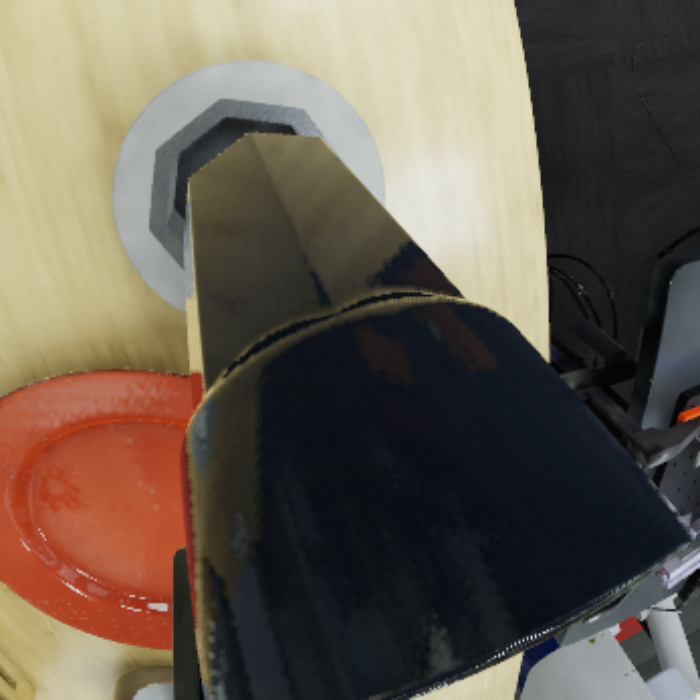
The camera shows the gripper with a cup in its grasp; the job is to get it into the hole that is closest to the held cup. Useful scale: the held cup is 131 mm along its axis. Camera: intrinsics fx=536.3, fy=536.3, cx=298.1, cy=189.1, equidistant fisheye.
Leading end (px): (269, 210)
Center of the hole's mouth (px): (249, 201)
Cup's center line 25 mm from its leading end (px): (290, 261)
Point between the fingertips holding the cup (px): (240, 555)
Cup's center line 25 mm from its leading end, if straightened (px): (276, 233)
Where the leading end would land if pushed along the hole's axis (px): (262, 185)

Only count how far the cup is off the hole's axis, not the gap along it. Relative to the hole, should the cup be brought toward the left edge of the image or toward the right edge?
It should be brought toward the left edge.

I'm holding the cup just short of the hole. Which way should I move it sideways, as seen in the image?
Left.

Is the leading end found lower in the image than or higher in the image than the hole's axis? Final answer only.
Higher

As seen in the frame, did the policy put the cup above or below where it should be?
Above

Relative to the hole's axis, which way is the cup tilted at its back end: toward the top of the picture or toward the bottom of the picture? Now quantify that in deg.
19° down

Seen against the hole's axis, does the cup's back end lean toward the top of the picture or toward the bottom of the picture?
Down

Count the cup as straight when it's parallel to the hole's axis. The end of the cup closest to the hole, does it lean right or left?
It leans left.

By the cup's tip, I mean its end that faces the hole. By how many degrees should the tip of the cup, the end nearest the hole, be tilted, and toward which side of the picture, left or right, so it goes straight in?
9° to the right
